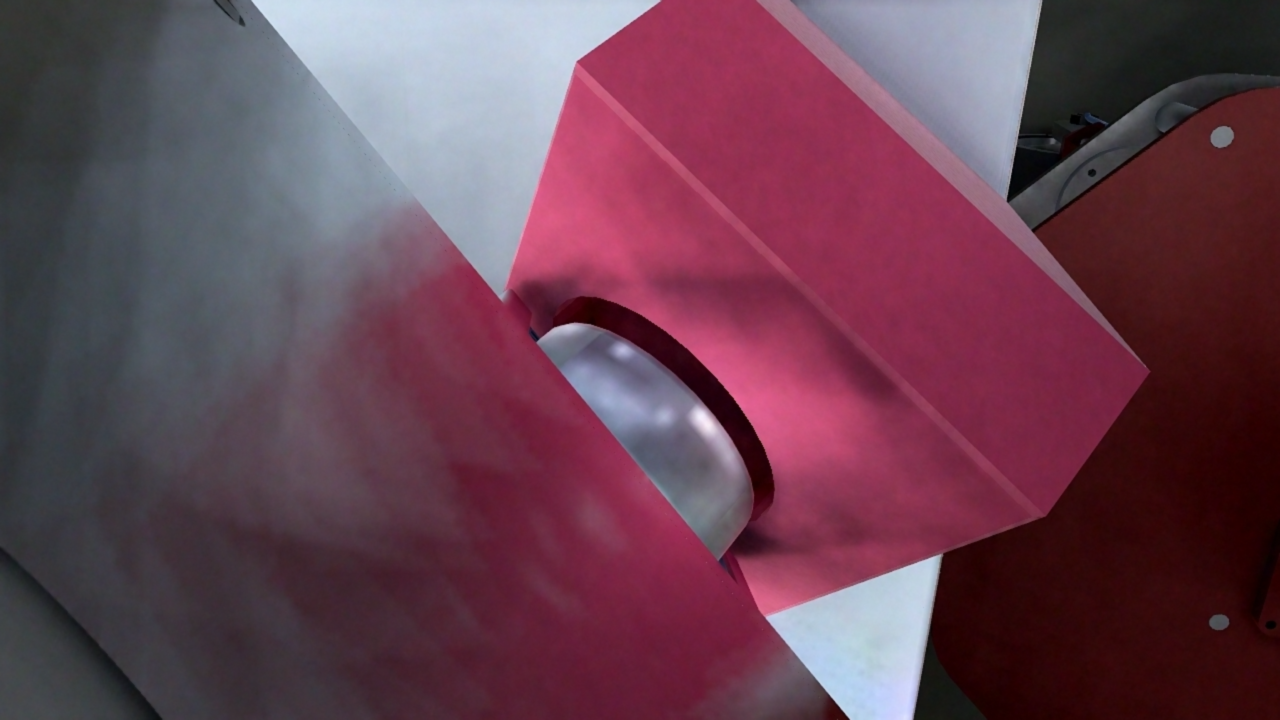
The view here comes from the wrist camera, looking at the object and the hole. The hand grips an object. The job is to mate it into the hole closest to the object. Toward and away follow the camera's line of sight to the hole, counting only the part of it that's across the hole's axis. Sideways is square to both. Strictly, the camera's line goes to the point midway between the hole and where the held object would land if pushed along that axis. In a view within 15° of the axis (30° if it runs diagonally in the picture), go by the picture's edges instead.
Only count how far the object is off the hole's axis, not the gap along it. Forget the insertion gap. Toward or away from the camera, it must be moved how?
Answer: Toward the camera
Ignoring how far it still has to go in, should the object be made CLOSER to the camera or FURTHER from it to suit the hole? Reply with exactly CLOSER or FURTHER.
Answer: CLOSER
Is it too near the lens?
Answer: No
